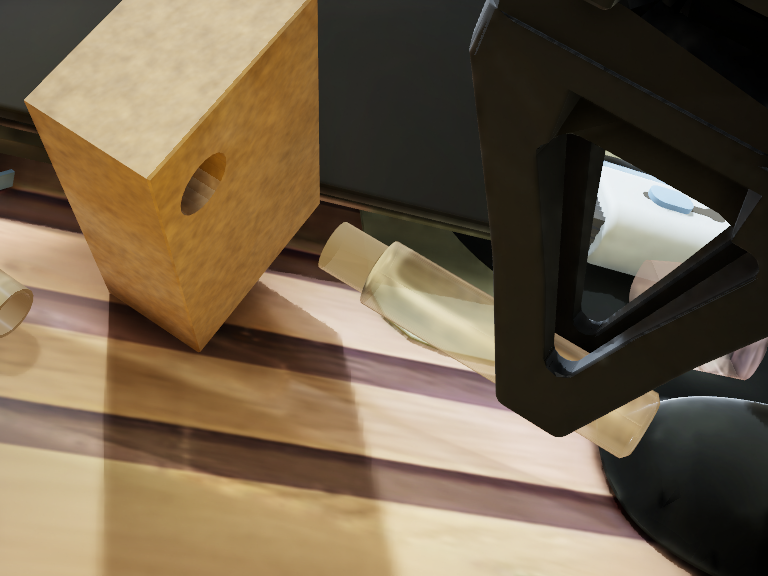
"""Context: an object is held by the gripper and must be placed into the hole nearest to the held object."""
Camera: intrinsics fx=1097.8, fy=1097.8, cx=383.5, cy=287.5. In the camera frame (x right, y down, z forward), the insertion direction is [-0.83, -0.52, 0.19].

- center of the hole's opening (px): (203, 184)
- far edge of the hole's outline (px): (215, 191)
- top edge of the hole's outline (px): (223, 153)
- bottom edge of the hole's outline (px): (184, 215)
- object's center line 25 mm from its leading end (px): (441, 309)
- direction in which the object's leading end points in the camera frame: [-0.84, -0.50, 0.20]
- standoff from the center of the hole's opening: 29.8 mm
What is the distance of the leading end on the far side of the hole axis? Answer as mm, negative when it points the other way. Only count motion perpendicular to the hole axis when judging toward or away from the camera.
-0.8
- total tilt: 1°
